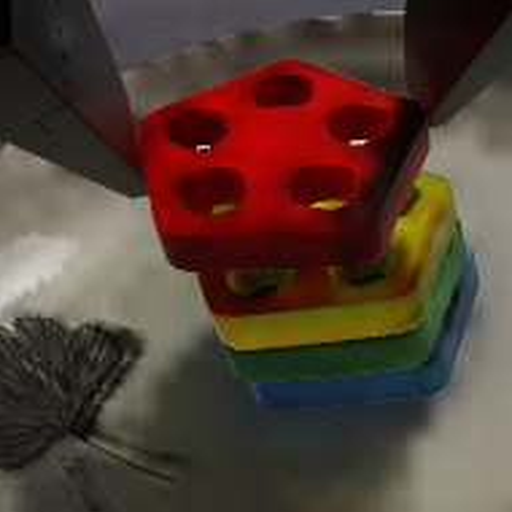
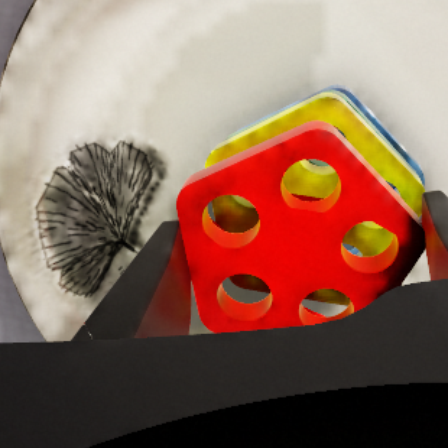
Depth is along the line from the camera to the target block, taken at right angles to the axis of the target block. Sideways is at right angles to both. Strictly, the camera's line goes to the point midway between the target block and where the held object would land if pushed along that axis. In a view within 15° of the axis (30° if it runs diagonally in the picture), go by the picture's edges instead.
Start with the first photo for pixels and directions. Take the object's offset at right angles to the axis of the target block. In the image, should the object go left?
No

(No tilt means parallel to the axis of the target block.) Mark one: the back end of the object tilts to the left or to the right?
right

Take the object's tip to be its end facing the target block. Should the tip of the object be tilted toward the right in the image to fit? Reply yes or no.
yes

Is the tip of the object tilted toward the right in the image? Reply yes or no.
no

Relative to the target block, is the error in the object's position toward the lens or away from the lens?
Toward the lens

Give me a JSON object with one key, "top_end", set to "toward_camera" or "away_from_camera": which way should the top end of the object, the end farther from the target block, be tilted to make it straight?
{"top_end": "away_from_camera"}

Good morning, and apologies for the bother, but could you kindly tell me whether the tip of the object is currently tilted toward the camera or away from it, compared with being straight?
Away

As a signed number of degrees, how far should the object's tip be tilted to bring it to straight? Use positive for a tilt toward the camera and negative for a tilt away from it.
+4°
